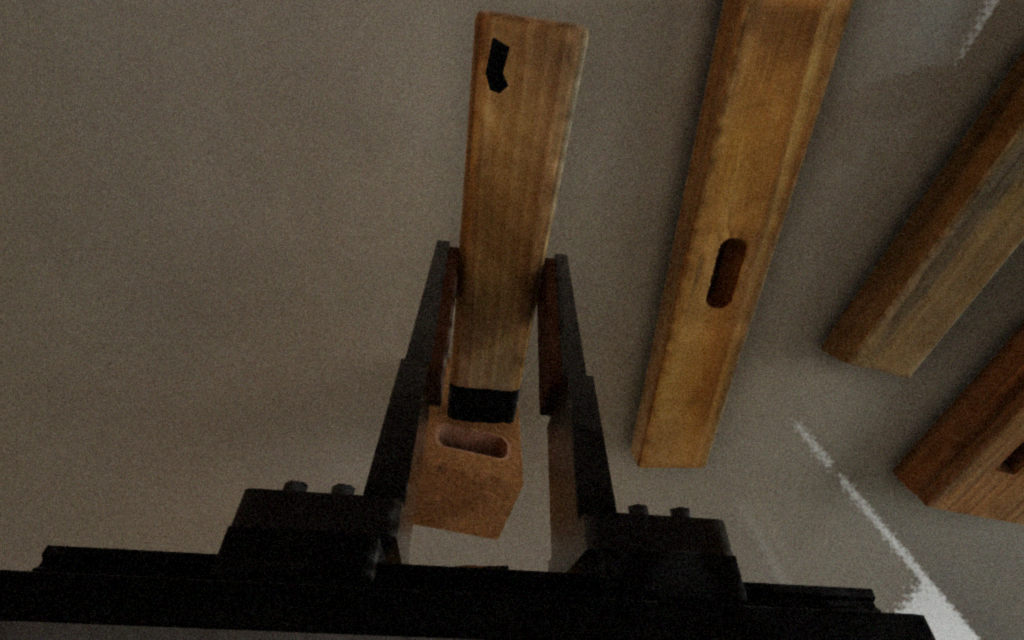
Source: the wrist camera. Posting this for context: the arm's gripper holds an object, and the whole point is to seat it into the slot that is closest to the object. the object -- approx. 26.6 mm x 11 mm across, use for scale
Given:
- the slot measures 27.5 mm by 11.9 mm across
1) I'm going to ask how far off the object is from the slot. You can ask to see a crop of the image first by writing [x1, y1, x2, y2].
[340, 150, 650, 460]
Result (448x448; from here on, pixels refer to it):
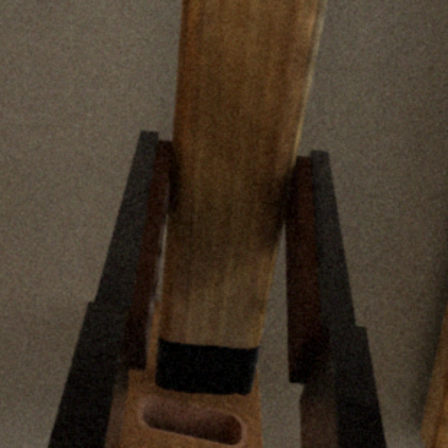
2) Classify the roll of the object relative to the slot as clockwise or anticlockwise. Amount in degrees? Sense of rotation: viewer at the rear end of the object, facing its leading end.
1° anticlockwise
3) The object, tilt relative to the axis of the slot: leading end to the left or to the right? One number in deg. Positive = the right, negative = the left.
9
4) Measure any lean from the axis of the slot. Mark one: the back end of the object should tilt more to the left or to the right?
right
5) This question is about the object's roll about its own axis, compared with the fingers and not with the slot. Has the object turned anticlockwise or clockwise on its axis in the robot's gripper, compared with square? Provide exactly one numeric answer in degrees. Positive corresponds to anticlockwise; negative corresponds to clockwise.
0
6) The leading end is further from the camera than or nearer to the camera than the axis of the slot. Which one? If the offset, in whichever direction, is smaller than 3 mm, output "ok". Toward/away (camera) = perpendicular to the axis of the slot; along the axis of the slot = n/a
Further
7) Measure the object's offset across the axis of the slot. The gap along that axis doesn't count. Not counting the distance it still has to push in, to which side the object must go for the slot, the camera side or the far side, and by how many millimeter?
To the camera side, 6.2 mm.
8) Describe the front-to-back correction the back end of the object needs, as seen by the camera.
Leaning away from the camera
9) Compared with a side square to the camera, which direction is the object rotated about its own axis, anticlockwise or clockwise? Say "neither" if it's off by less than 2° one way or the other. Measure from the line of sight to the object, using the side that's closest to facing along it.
Anticlockwise
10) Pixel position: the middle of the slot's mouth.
[193, 420]
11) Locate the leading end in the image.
[204, 381]
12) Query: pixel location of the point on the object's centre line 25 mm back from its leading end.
[212, 313]
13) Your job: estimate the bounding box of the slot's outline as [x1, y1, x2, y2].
[142, 397, 241, 444]
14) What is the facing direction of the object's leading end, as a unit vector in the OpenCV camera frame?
[-0.13, 0.80, 0.59]
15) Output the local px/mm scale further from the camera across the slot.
2.6
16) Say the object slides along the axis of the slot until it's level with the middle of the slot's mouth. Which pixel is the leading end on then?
[195, 405]
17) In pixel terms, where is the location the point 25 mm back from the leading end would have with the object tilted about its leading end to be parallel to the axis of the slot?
[231, 308]
